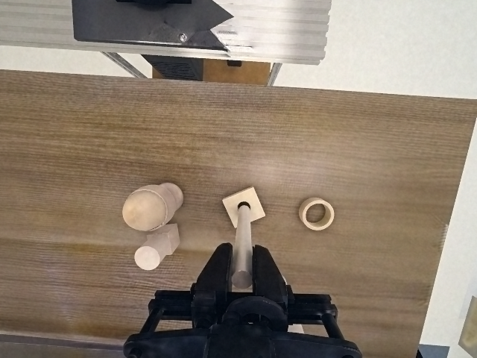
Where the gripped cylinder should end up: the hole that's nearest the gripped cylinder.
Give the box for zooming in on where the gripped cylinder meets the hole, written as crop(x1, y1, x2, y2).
crop(200, 160, 300, 260)
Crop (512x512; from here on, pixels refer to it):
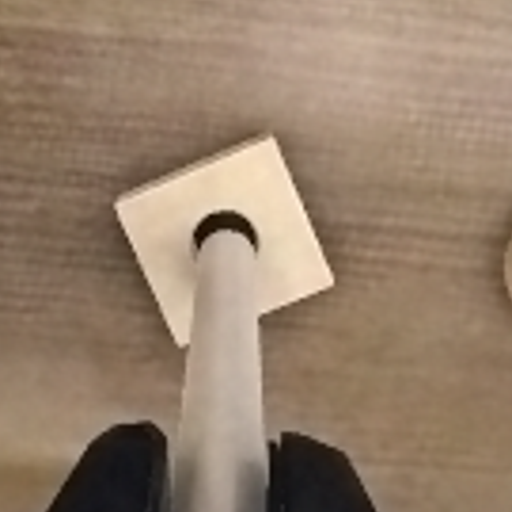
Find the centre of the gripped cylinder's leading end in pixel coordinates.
(226, 257)
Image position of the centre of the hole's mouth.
(224, 243)
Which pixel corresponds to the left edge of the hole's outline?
(191, 243)
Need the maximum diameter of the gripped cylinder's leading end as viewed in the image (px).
56 px
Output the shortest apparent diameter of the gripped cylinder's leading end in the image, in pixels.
53 px
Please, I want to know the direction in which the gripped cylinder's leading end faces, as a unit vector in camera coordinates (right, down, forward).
[0.03, -0.21, 0.98]
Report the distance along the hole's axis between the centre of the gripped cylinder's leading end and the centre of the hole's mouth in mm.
Unclear from this far: probably 0 to 5 mm. A closer look would settle it.
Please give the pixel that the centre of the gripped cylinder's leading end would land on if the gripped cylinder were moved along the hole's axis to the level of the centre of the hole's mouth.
(226, 256)
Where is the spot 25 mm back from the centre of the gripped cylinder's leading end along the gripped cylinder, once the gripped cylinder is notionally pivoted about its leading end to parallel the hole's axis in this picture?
(227, 291)
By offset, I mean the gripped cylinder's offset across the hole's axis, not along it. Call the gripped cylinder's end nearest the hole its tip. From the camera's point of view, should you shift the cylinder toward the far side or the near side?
The near side
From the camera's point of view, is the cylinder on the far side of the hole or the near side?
The far side
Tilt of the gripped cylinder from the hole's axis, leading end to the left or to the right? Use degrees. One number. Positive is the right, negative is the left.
1
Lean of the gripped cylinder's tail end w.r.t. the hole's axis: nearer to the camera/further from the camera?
Further
